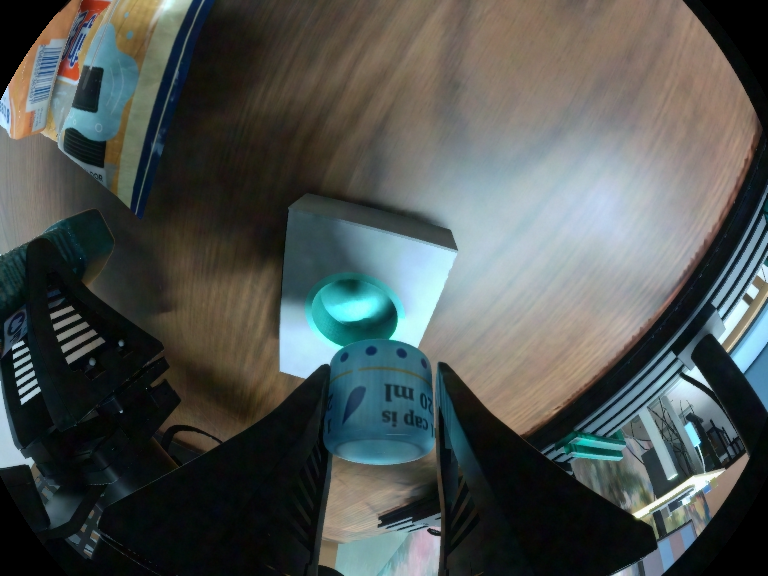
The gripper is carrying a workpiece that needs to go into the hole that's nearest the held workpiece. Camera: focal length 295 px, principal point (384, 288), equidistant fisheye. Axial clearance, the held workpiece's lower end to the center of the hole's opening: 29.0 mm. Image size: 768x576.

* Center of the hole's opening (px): (353, 317)
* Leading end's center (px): (380, 368)
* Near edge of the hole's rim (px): (359, 280)
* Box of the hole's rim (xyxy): [311, 279, 397, 349]
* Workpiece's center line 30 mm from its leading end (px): (378, 452)
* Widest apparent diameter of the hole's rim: 87 px
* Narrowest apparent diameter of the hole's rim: 68 px
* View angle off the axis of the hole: 39 deg
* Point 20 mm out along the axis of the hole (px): (345, 350)
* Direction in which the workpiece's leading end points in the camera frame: [0.01, -0.65, 0.76]
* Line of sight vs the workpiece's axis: 56 deg
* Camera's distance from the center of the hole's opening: 12.5 cm
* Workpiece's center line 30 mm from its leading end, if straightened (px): (370, 446)
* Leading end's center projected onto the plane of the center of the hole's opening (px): (386, 316)
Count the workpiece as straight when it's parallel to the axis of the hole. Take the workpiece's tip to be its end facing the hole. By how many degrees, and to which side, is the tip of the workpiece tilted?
5° to the left
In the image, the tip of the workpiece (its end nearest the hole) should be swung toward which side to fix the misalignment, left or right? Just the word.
right
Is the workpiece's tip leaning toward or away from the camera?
It's leaning toward the camera.
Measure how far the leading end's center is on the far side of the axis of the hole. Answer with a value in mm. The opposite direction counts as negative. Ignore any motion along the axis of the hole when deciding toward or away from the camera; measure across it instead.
-4
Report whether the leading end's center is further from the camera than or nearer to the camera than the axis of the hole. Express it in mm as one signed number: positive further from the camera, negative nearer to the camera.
-4
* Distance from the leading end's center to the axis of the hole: 14 mm
